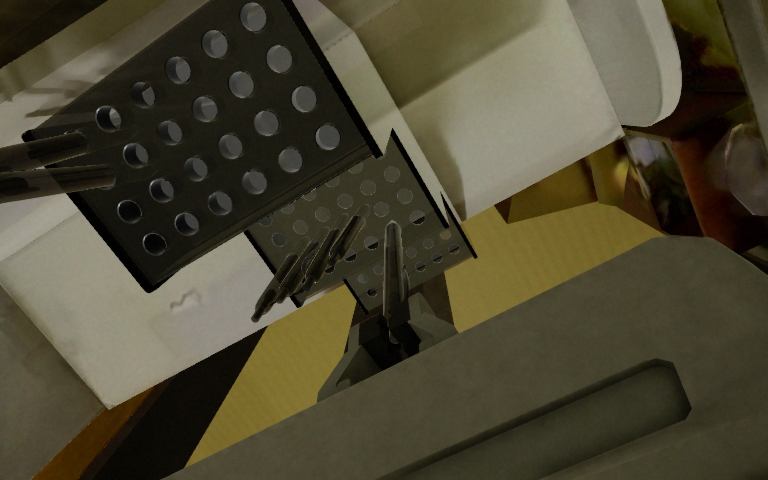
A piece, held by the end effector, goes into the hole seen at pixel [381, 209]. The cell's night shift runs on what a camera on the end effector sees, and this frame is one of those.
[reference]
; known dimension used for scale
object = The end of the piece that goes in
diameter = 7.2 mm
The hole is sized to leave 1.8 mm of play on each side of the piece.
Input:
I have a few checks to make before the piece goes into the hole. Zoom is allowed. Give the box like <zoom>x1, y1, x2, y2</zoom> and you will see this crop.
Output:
<zoom>360, 160, 460, 260</zoom>
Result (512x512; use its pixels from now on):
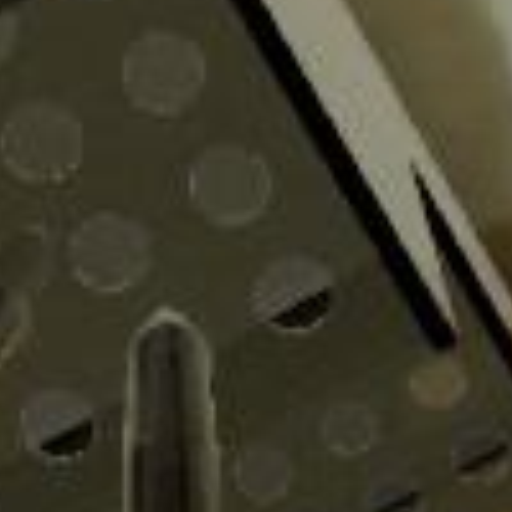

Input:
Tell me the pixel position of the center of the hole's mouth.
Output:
(109, 255)

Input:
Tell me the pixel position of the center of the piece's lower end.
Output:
(167, 320)

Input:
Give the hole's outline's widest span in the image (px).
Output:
74 px

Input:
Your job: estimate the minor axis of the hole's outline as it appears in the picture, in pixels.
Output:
71 px

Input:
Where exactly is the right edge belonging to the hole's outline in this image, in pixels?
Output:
(146, 255)

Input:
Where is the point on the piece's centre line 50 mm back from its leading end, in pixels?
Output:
(170, 463)

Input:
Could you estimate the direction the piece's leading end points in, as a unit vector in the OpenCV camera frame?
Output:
[0.01, -0.36, 0.93]

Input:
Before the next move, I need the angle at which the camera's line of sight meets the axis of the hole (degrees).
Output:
15°

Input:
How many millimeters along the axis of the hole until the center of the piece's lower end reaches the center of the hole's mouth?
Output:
Can't tell exactly from nearly end-on: roughly 16 to 53 mm. A look from the side would settle it.

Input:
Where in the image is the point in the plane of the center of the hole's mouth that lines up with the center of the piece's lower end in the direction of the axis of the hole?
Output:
(176, 250)

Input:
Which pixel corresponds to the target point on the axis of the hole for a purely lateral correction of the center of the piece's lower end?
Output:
(93, 325)

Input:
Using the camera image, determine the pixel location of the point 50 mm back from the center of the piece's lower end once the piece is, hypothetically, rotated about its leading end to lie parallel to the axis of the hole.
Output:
(152, 441)

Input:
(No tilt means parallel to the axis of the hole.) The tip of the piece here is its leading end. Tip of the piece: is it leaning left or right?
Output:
Left.

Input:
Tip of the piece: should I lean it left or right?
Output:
Right.

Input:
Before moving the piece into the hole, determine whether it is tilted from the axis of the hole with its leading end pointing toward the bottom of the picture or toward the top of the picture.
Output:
up

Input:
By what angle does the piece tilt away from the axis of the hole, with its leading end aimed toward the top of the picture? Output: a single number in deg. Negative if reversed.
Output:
3

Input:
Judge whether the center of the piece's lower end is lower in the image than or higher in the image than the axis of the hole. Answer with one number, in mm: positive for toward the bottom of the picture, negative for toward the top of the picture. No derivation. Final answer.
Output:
-0.9
